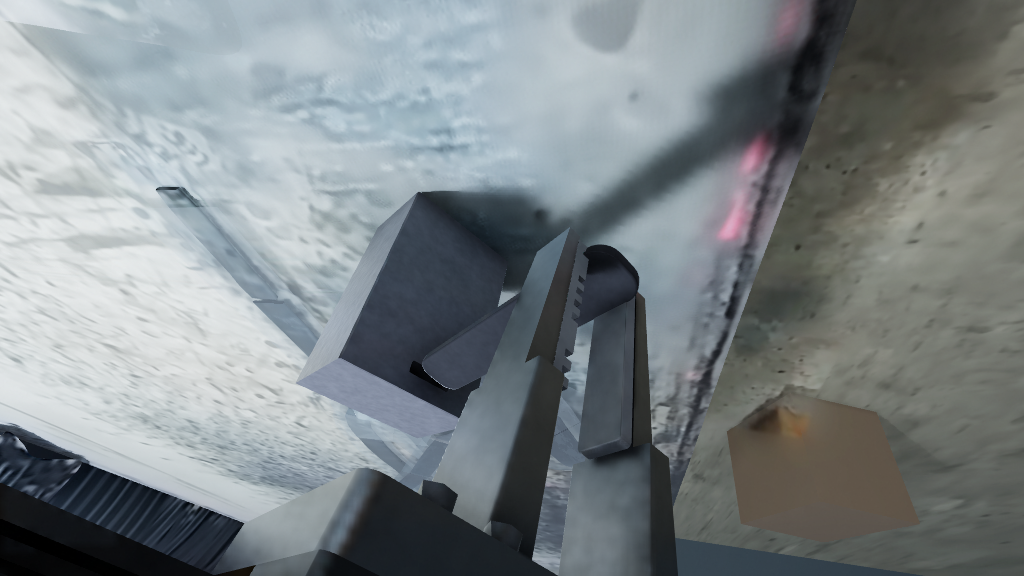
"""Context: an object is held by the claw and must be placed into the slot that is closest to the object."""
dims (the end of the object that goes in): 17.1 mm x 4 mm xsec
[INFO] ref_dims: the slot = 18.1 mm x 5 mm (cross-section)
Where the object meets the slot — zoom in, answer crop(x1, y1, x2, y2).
crop(380, 280, 560, 460)
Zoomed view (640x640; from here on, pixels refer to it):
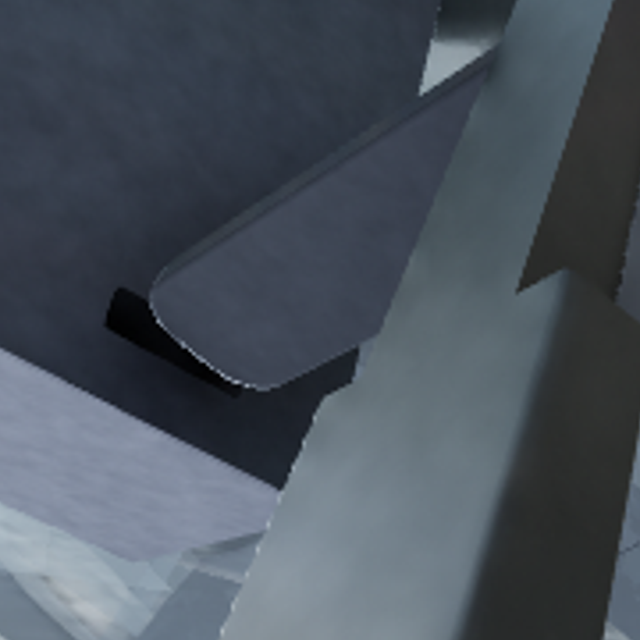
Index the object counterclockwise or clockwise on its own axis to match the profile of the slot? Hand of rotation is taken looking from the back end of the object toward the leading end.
Counterclockwise
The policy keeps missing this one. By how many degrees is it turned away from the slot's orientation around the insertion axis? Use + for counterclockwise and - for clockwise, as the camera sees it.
-14.4°
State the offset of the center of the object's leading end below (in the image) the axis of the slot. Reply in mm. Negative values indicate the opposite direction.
0.3
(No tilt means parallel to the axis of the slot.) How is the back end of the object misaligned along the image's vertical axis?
Tilted up
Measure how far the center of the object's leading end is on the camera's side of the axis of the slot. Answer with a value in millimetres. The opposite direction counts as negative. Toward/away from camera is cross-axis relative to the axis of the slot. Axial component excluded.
0.1
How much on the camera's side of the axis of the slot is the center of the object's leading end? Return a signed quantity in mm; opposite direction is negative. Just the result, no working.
0.1
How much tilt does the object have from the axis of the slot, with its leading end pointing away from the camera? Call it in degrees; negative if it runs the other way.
2.2
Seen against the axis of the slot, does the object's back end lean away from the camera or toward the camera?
Toward
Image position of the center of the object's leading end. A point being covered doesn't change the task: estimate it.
(197, 339)
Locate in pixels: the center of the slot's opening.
(179, 343)
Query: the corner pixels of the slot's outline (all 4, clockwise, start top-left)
(117, 283), (251, 358), (239, 400), (102, 326)
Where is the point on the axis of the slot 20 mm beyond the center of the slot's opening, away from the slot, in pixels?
(297, 296)
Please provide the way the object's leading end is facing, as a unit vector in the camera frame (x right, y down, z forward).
[-0.64, 0.43, 0.64]
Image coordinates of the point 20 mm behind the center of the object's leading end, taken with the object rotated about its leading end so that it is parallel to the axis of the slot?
(318, 291)
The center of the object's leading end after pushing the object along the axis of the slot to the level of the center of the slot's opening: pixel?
(179, 346)
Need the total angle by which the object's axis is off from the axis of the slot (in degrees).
5.5°
